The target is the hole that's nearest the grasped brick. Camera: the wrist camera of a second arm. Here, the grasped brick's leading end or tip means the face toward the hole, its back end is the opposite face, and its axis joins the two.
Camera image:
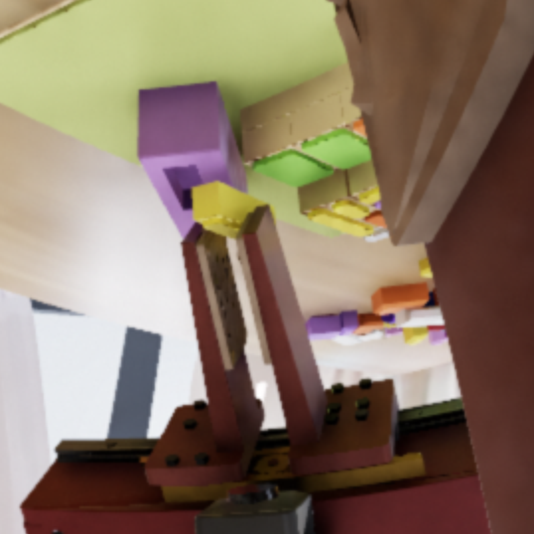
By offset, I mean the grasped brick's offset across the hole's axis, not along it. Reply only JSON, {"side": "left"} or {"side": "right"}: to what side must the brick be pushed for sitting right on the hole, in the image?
{"side": "left"}
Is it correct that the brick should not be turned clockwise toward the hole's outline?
No
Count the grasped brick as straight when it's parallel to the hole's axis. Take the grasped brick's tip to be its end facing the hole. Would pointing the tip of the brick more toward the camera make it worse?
Yes
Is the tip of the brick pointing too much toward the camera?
Yes
